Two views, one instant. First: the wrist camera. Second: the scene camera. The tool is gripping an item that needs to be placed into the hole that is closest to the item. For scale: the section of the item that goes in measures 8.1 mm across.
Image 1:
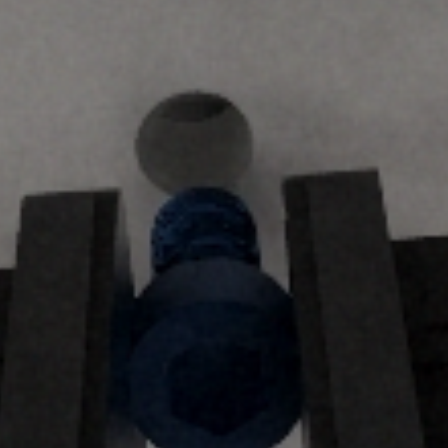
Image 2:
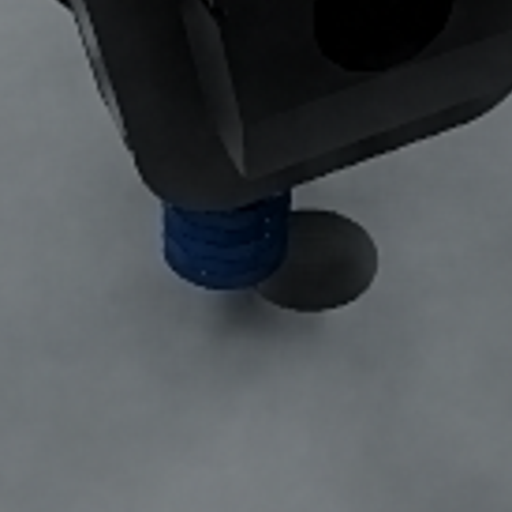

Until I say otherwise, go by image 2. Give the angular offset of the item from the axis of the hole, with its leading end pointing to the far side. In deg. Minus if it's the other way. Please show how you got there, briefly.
If it were straight, the item would be seen about 44° from end-on
It's seen about 45° from end-on
Its rear end leans 45 - 44 = 1° to the far side, so its leading end points to the near side
So: -1
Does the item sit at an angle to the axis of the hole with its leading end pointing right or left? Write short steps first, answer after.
Leading end at (225,245)
10 mm back along its center line: (227,125)
If it were straight, that would be at (213,128)
The difference has a component of 14.5 px right
At about 16.74 px/mm, that's 14.5 / 16.74 = 0.9 mm
Its rear end leans asin(0.9 / 10) = 5° that way, so its leading end points left
So: left
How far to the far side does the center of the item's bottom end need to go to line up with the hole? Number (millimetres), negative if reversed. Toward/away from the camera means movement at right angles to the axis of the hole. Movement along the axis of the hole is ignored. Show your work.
Image 2: leading end at (225,245), hole at (310,257)
Image 1: leading end at (203,233), hole at (195,146)
Let g be the gap along the axis, d the offset away from image 2's camera, and s the offset to the right in image 2
s ≈ -5.5 mm
In image 2 it looks 0.8 mm out along the axis: 0.68 g + 0.73 d + 0.03 s = 0.8
In image 1 it looks 0.1 mm across the axis (right is positive): -0.95 d + 0.3 s = 0.1
Solving: g = 3.4 mm, d = -1.8 mm
So: 1.8
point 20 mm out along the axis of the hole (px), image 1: (205,265)
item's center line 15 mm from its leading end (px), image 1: (210,309)
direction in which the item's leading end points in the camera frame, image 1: [-0.05, -0.36, 0.93]
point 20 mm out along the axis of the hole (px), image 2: (298,14)
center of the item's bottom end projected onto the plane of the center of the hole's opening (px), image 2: (228,282)
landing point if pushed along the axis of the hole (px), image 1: (202,213)
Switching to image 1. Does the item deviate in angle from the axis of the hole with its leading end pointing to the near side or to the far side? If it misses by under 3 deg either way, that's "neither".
far side
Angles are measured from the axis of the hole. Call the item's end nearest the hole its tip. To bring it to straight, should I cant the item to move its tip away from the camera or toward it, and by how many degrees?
Tip toward the camera, 5°
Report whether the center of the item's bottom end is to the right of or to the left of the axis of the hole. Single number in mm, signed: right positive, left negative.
0.1
